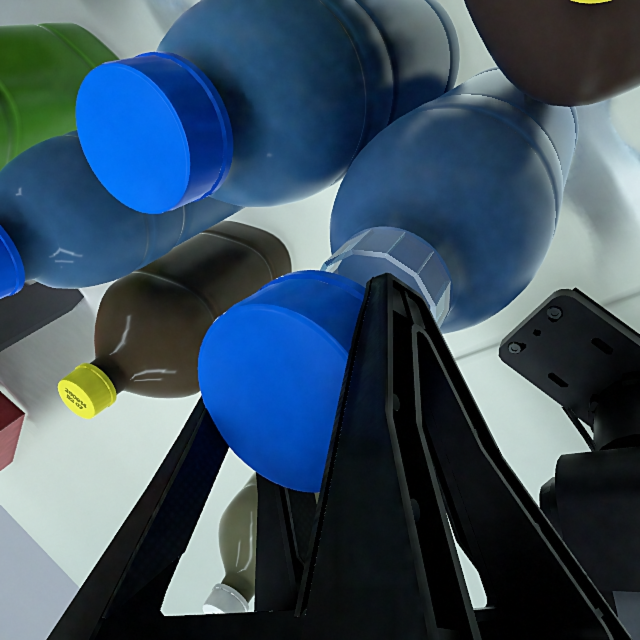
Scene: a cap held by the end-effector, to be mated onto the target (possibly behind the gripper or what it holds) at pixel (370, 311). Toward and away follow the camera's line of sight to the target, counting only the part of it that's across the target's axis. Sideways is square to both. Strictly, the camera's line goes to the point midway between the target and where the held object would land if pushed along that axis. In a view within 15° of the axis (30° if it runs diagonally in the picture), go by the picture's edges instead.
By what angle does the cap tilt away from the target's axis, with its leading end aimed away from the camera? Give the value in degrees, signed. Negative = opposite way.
6.0

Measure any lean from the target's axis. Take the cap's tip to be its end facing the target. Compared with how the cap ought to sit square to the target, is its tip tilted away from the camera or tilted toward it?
Away from the camera

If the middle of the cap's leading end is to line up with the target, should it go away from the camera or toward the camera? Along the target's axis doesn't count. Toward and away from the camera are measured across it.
Away

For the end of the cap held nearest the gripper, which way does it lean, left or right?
left

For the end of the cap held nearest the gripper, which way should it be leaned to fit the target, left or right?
right
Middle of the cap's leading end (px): (323, 364)
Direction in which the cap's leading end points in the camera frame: [0.48, -0.34, 0.81]
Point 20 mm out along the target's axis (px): (340, 350)
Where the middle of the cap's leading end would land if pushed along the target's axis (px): (371, 303)
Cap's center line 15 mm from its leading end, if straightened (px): (291, 404)
